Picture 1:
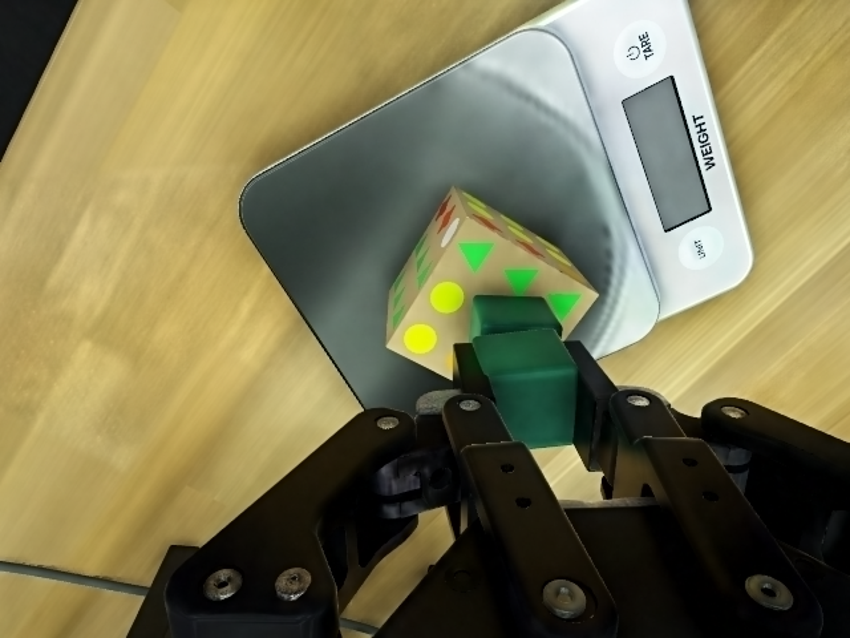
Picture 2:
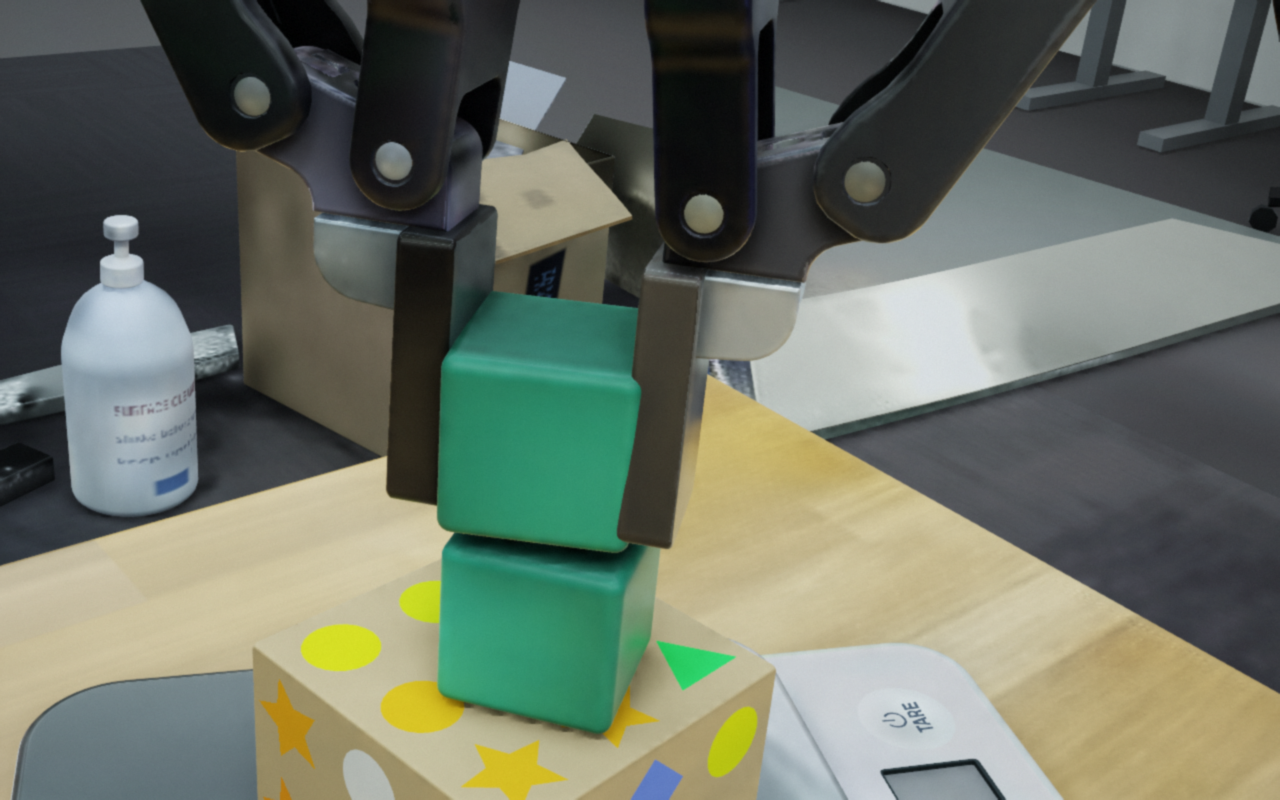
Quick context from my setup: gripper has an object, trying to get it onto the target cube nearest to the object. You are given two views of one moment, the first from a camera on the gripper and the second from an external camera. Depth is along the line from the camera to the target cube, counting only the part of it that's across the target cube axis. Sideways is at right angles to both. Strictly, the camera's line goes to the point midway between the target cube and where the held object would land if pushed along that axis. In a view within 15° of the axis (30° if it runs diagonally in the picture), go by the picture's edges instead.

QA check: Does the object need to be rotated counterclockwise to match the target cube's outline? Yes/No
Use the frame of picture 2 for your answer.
No
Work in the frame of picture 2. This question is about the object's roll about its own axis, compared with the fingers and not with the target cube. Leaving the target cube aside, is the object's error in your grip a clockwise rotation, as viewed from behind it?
No
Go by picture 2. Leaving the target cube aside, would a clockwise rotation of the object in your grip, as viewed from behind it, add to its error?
No
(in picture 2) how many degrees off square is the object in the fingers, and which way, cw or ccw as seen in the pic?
5.2° ccw
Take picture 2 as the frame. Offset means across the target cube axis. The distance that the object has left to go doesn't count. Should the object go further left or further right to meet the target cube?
right
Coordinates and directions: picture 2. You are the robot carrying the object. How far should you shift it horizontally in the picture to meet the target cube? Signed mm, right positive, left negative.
+2 mm
